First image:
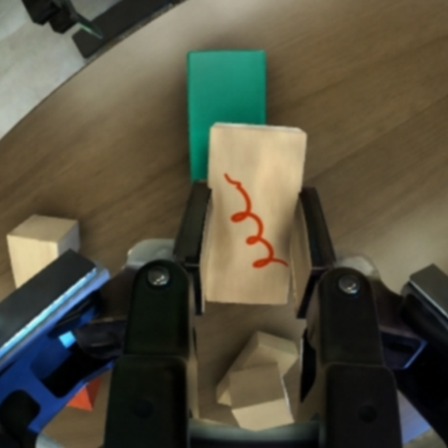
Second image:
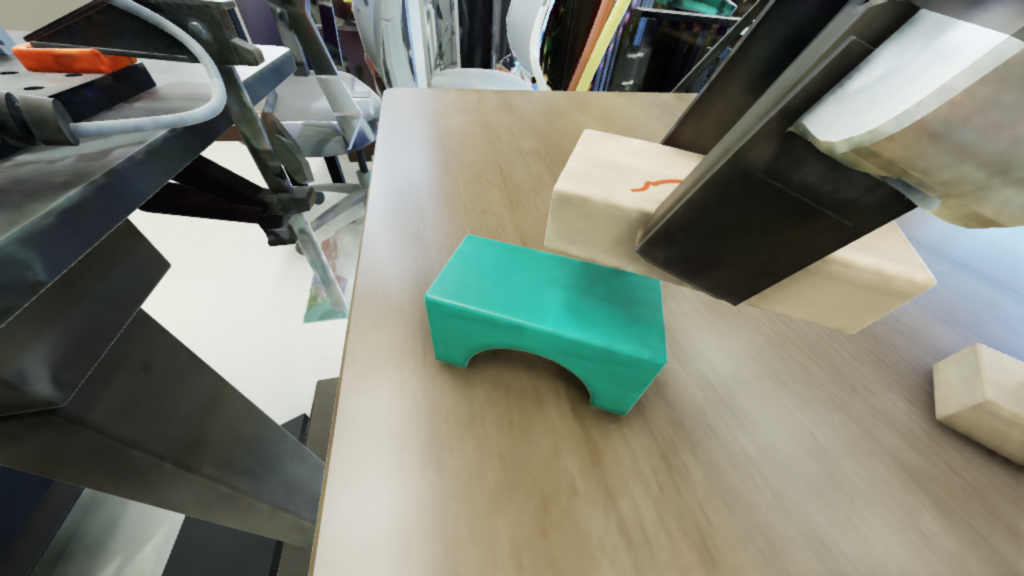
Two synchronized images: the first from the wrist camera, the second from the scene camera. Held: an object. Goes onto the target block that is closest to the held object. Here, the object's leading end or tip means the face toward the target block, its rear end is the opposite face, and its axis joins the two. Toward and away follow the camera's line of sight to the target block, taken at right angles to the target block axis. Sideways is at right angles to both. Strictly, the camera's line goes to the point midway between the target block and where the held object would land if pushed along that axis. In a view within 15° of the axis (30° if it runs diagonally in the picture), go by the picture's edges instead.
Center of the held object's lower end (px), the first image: (250,209)
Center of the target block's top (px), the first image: (227,127)
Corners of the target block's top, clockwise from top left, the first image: (186,50), (266,49), (266,200), (191,203)
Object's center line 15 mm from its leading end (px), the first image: (251,226)
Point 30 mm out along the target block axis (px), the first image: (231,136)
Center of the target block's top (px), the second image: (550,286)
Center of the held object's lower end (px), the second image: (684,245)
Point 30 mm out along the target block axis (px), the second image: (573,179)
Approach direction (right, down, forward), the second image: [-0.07, 0.71, 0.70]
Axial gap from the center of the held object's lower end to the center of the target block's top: 16.5 mm
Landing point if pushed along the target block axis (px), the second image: (655,294)
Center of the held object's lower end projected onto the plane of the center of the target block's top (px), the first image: (246,196)
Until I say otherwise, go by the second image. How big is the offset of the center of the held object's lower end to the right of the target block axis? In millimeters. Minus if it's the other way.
26.2
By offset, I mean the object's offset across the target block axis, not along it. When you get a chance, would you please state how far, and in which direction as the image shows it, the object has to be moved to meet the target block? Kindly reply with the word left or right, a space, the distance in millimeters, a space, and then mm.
left 26.2 mm
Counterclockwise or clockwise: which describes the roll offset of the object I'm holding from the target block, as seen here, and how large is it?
Clockwise, 4.3°.
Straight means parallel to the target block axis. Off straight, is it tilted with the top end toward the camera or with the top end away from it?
Top toward
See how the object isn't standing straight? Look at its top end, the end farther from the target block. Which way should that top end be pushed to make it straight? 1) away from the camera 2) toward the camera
1
